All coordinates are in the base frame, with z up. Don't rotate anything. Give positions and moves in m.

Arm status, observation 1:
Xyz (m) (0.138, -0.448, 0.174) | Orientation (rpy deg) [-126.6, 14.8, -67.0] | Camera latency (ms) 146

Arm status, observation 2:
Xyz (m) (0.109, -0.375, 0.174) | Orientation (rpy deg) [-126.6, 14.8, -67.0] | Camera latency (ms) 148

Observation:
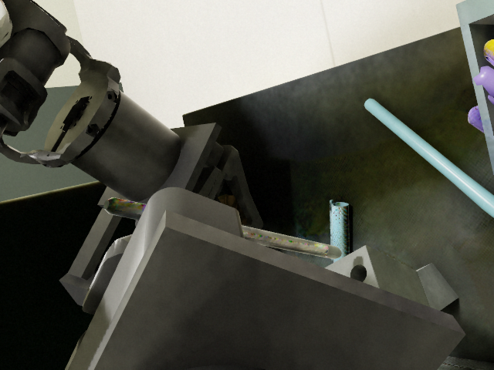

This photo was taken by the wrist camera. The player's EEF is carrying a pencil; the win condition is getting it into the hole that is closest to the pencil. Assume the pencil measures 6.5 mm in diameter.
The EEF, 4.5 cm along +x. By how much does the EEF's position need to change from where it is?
(0.045, 0.000, 0.000)
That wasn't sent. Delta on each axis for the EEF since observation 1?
(-0.029, 0.073, 0.000)
